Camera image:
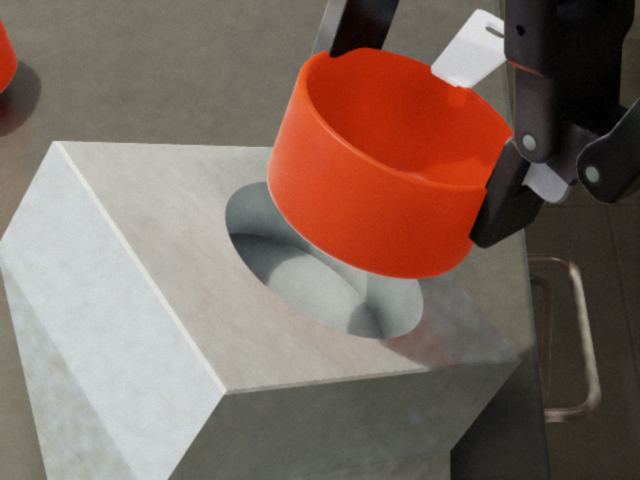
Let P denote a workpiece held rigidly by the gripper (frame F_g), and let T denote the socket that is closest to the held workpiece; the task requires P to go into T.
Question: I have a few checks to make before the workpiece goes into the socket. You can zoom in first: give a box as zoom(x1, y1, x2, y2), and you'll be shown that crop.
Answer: zoom(130, 110, 500, 480)
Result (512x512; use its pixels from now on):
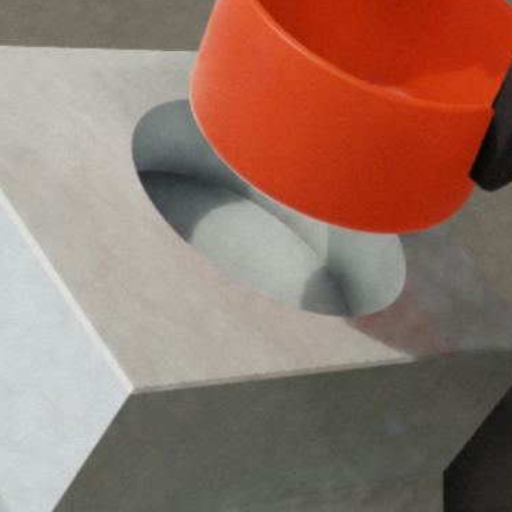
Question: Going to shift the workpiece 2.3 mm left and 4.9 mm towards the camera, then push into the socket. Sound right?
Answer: Not yet. That move goes the wrong way. Tilt the workpiece's back end 7 degrees right and 4 degrees away from the camera, pivoting on its leading end. Move the workpiece 2.3 mm left and 4.9 mm away from the camera. Then slide it straight in.
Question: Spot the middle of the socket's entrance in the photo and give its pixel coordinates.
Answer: [271, 204]
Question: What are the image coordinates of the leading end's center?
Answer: [324, 144]
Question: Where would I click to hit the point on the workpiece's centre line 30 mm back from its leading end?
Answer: [383, 21]
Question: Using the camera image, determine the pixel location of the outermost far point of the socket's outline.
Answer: [312, 142]
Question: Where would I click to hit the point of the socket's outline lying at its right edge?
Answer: [401, 291]
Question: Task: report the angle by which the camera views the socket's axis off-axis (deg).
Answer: 60 degrees
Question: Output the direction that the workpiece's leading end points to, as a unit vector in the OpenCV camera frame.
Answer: [-0.35, 0.76, 0.55]
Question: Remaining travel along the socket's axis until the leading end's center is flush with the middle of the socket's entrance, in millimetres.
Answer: 20.7 mm
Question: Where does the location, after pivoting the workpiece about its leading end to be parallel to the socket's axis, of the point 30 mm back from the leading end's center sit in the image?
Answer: [403, 27]
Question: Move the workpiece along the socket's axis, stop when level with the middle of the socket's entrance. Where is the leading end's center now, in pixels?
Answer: [273, 220]
